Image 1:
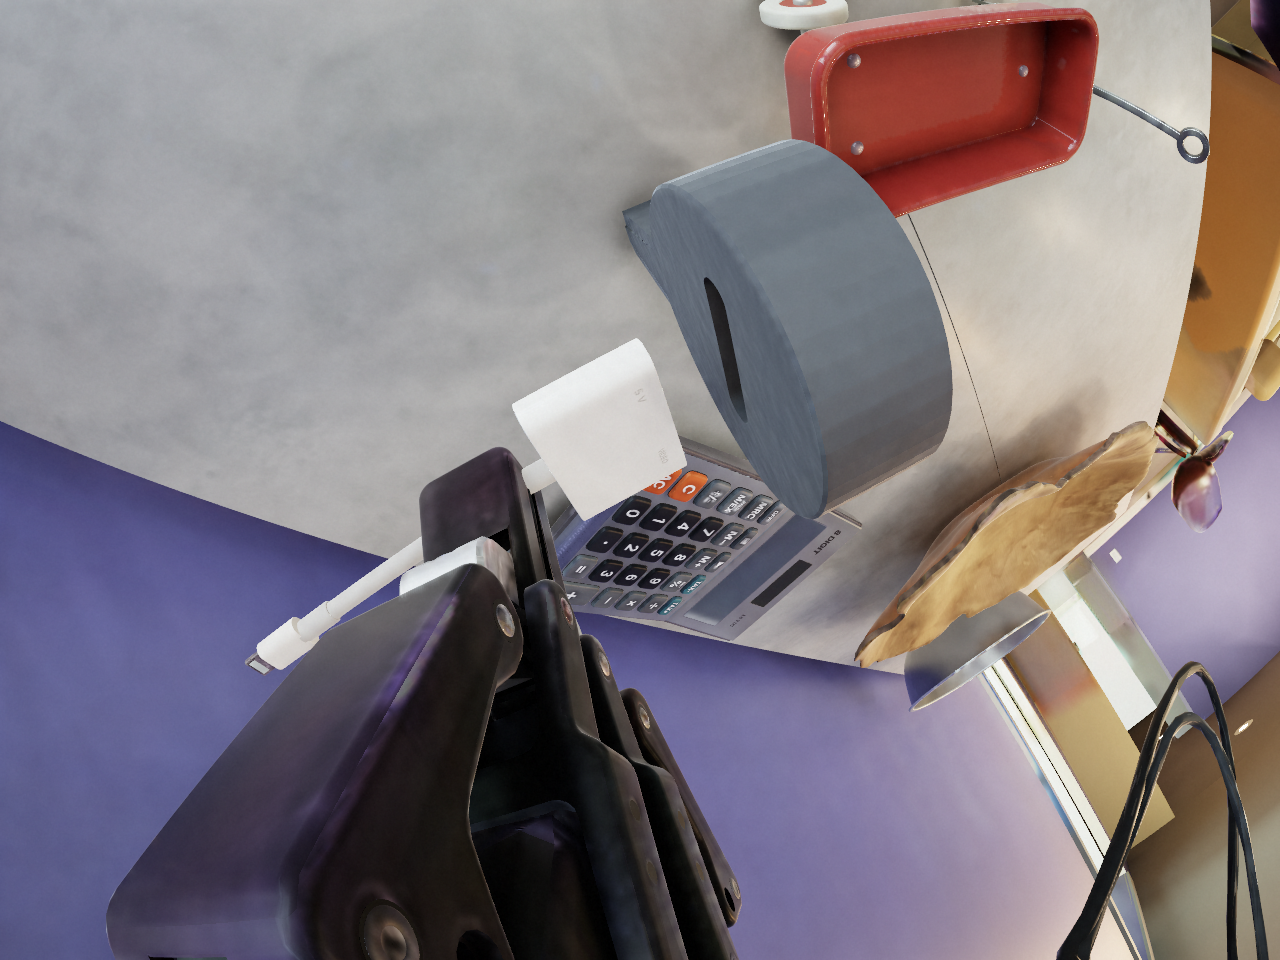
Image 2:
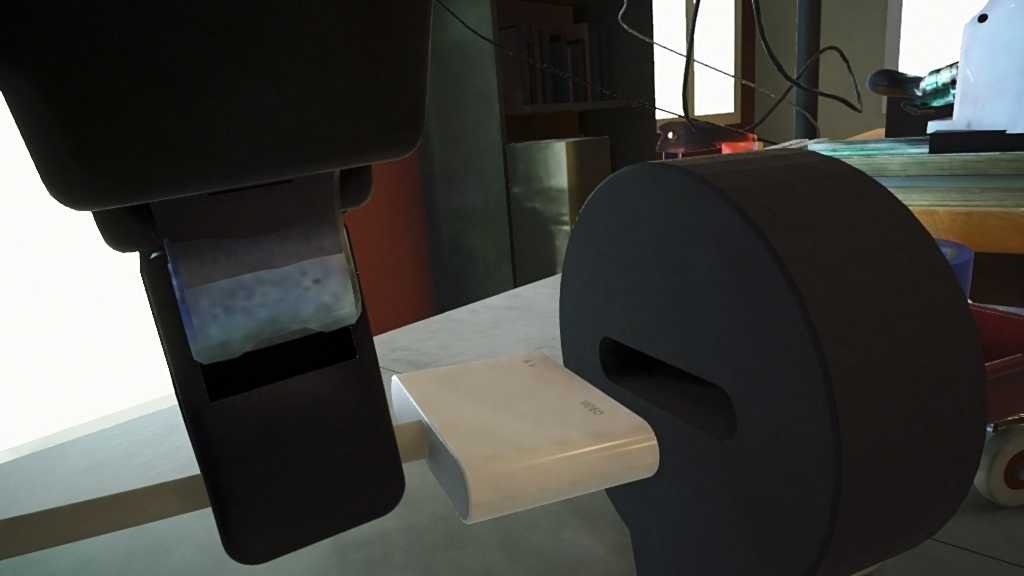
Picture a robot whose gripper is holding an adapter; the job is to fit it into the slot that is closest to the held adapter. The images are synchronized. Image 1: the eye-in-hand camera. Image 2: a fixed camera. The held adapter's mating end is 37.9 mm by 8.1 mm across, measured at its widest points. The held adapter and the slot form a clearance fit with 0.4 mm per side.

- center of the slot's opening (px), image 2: (657, 382)
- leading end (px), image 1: (664, 407)
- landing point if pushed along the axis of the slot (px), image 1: (733, 374)
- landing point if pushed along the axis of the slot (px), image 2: (672, 383)
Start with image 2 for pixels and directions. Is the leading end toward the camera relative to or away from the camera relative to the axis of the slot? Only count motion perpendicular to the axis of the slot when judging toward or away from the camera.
toward
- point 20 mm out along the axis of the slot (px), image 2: (551, 409)
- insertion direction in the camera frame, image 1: [0.90, -0.43, 0.02]
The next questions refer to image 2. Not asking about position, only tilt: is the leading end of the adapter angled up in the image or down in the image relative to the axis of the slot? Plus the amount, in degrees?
down, 2 deg
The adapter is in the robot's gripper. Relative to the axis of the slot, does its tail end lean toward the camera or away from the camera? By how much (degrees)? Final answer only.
toward, 2 deg
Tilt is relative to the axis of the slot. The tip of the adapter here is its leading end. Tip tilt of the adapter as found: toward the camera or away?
As found, the tip is tilted 2° away from the camera.
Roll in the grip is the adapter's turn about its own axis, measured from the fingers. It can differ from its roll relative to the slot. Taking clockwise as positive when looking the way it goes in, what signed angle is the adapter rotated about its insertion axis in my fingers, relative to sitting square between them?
4°
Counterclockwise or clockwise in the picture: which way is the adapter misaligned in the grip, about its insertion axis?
clockwise
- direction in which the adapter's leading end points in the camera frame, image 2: [0.92, -0.11, 0.38]
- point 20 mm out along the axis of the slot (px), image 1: (638, 398)
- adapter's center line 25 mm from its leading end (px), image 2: (430, 437)
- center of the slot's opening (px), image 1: (727, 356)
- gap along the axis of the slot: 15.9 mm
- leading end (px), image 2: (586, 405)
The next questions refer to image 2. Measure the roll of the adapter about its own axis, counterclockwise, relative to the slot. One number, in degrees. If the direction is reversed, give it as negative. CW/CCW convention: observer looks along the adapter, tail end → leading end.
-3
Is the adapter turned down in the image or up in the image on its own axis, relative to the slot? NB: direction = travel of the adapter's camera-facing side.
down
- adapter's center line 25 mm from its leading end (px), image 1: (555, 466)
